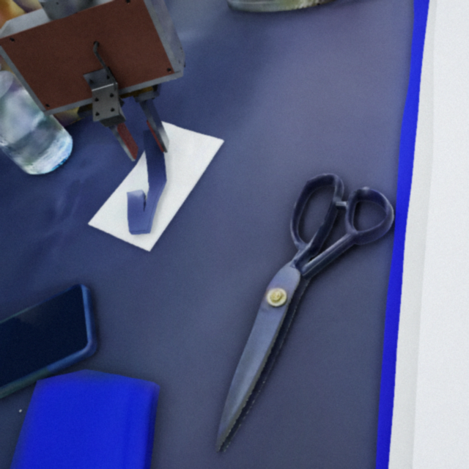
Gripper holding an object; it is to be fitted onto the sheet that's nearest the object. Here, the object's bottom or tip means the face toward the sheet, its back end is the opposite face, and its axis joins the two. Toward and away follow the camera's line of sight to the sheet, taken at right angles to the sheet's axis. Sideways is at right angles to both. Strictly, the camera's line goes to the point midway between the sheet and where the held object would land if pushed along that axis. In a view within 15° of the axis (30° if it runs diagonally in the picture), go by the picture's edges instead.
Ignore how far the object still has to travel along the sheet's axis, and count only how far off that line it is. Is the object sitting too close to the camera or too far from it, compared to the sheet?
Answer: Too close
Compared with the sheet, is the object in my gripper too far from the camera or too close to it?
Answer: It's too close to the camera.
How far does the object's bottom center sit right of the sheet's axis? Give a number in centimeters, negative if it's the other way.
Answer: -0.59
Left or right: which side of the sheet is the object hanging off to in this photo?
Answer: left
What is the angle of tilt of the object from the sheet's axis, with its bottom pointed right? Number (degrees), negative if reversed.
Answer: -1
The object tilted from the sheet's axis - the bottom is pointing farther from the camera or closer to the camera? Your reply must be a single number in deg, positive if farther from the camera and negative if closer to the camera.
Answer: 3
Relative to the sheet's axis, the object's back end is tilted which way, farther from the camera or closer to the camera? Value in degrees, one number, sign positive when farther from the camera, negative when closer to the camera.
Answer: -3
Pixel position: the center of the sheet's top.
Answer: (155,178)
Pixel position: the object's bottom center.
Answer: (150,179)
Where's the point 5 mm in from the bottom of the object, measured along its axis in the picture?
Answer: (148,176)
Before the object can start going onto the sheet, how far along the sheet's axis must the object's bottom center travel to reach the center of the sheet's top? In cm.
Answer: 0.79 cm
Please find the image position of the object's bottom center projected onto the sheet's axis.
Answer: (152,173)
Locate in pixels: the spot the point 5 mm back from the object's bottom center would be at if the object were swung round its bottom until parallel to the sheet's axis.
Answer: (148,176)
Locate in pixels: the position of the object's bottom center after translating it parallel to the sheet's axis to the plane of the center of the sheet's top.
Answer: (153,183)
